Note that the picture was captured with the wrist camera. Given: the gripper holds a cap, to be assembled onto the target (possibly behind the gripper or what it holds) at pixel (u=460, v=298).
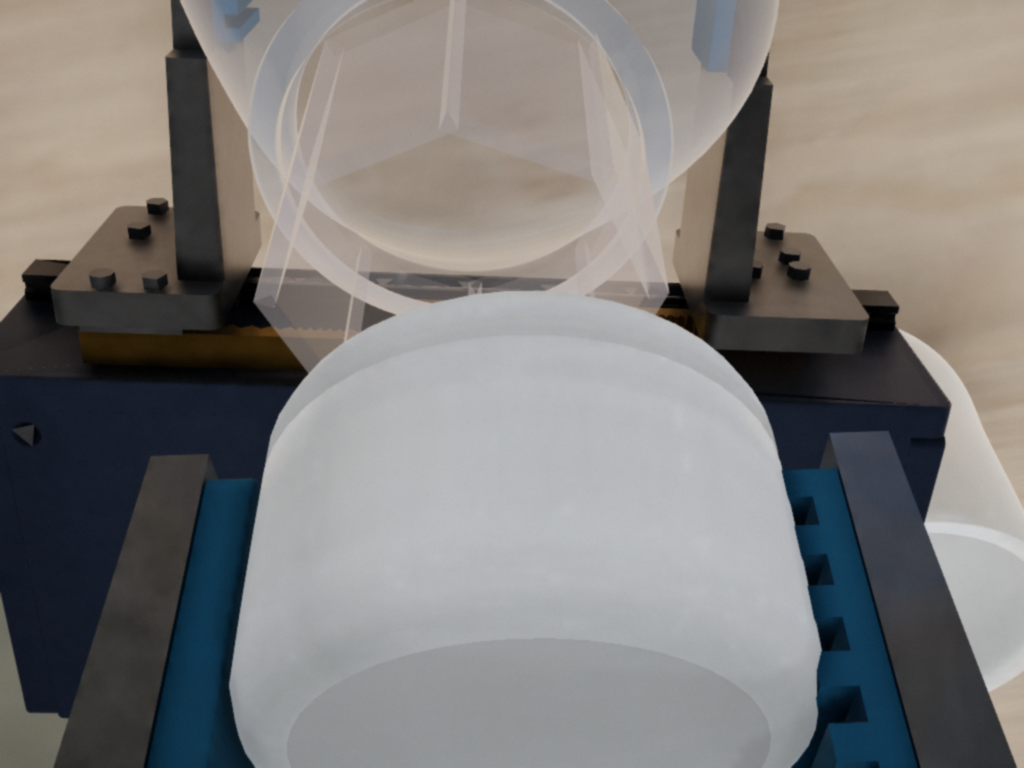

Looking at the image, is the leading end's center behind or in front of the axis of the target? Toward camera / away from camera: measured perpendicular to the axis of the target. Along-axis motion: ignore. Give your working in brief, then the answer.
Leading end at (520, 449), target at (460, 298)
Gap along the axis ≈ 6.3 mm
Pushed straight on, it lands at (520, 385)
Its miss has a component of 85.8 px away from the viewer
Scale that way ≈ 10.96 px/mm
Offset = 85.8 / 10.96 = 7.8 mm
So: Behind

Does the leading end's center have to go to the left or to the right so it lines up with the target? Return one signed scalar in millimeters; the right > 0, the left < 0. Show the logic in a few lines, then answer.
Leading end at (520, 449), target at (460, 298)
Gap along the axis ≈ 6.3 mm
Pushed straight on, it lands at (520, 385)
Its miss has a component of 61.6 px to the right
Scale that way ≈ 14.47 px/mm
Offset = 61.6 / 14.47 = 4.3 mm
So: -4.3

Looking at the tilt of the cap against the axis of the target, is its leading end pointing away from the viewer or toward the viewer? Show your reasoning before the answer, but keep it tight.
Leading end at (520, 449)
20 mm back along its center line: (528, 729)
If it were straight, that would be at (522, 715)
The difference has a component of 15.2 px away from the viewer
At about 9.64 px/mm, that's 15.2 / 9.64 = 1.6 mm
Its tail end leans asin(1.6 / 20) = 5° that way, so its leading end points toward the viewer
So: Toward

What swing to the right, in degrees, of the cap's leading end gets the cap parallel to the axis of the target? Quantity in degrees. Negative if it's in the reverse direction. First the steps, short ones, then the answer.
Leading end at (520, 449)
20 mm back along its center line: (528, 729)
If it were straight, that would be at (522, 715)
The difference has a component of 6.3 px to the right
At about 18.22 px/mm, that's 6.3 / 18.22 = 0.3 mm
Its tail end leans asin(0.3 / 20) = 1° that way, so its leading end points to the left
So: 1

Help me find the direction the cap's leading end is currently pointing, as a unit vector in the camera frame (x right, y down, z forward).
[-0.02, -0.74, 0.68]
